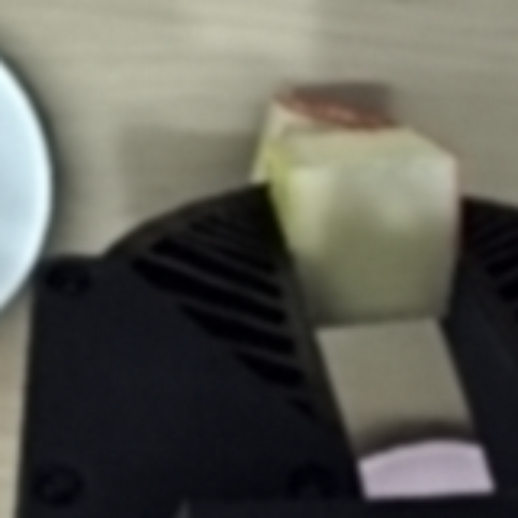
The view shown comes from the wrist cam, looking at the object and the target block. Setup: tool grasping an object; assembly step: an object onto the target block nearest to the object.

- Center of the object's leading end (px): [341, 204]
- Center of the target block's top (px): [337, 194]
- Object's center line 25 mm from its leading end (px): [371, 239]
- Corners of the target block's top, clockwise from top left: [286, 107], [422, 138], [385, 279], [251, 250]
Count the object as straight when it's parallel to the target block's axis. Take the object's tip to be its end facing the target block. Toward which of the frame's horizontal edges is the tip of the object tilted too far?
Toward the top edge
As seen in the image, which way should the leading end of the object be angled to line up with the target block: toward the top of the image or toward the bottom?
bottom
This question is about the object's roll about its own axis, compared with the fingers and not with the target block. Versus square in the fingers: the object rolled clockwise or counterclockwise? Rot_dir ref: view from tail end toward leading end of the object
Counterclockwise
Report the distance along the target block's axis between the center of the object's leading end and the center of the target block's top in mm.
Unclear when looking along the axis: probably 0 to 18 mm. A look from the side would help.
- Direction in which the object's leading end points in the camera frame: [-0.01, -0.17, 0.99]
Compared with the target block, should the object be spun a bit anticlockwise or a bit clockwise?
clockwise
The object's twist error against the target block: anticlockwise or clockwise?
The twist error is anticlockwise.
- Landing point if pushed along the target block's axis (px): [333, 195]
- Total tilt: 4 degrees
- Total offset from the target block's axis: 1 mm
